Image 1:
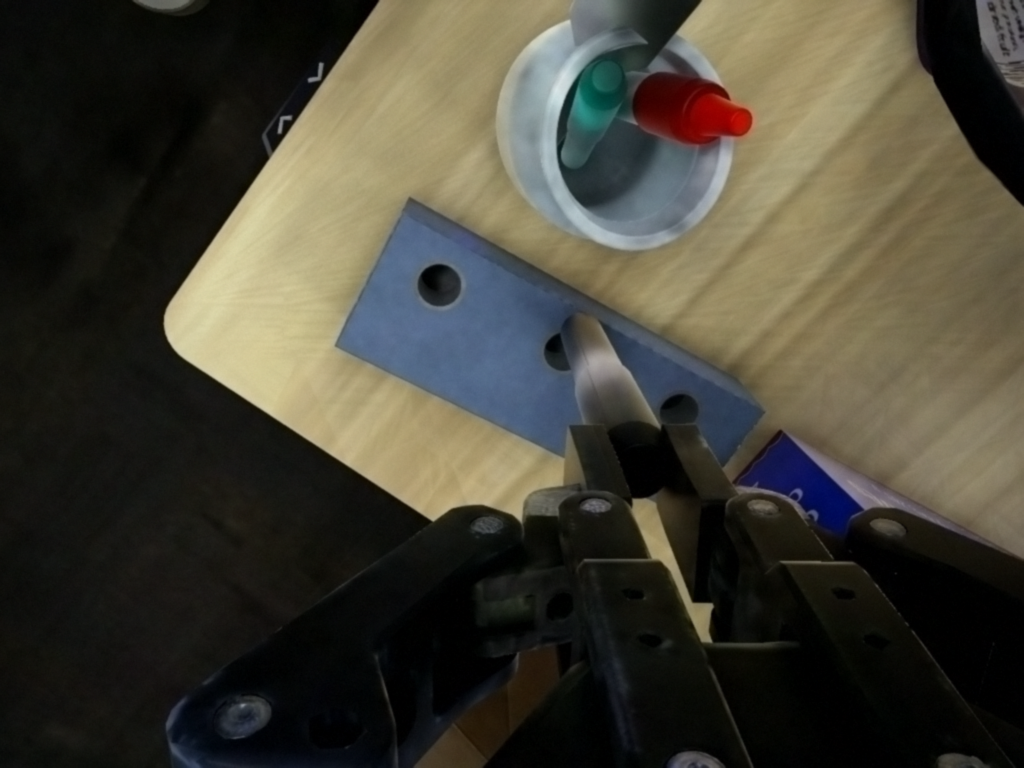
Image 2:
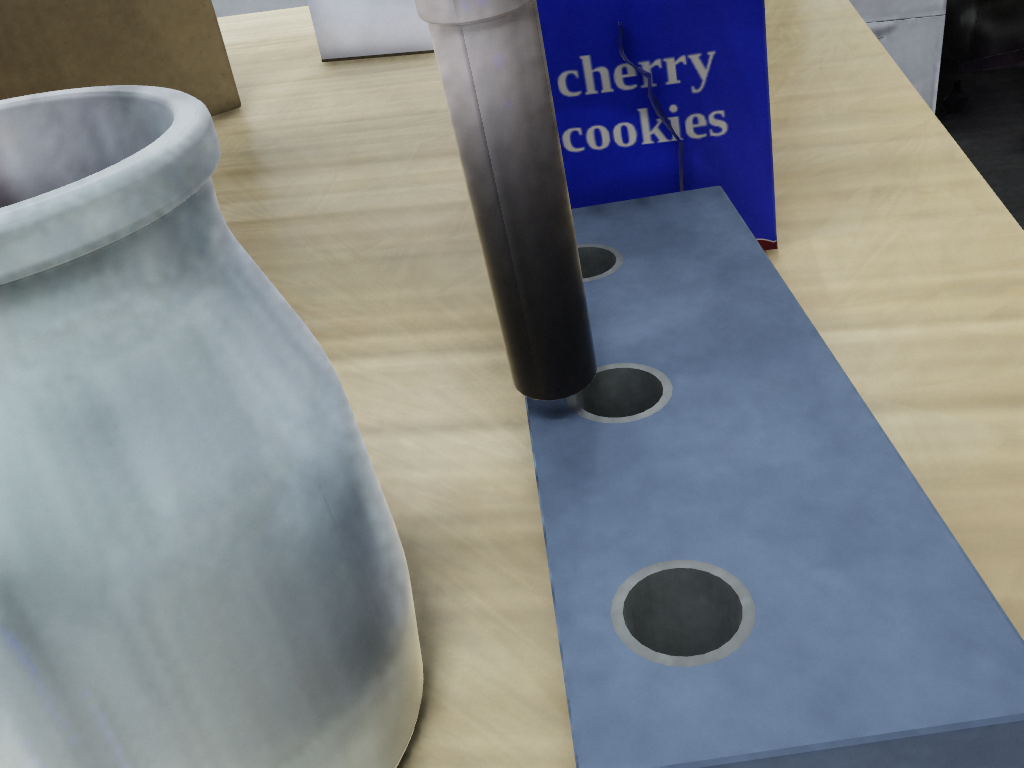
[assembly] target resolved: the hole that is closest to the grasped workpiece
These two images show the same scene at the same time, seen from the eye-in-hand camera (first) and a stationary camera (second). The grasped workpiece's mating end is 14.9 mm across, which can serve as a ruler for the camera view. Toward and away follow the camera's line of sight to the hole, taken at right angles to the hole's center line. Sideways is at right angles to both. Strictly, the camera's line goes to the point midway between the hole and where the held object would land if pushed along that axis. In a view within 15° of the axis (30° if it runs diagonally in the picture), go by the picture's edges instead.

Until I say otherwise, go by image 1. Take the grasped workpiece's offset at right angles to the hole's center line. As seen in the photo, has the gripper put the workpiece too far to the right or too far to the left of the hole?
It has put it too far to the right.

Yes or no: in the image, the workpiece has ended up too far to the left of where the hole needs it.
No

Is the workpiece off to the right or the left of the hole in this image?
The right

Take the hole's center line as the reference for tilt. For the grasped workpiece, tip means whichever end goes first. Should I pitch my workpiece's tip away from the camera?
No.

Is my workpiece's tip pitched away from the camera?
Yes.

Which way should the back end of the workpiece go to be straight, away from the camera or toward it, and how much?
Away from the camera, 5 degrees.

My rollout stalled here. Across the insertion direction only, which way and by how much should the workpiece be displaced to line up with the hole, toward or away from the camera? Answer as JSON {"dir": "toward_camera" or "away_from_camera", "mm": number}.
{"dir": "away_from_camera", "mm": 7.2}

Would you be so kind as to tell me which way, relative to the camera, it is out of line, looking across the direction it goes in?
Toward the camera

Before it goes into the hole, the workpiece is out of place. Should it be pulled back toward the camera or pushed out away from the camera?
Pushed out
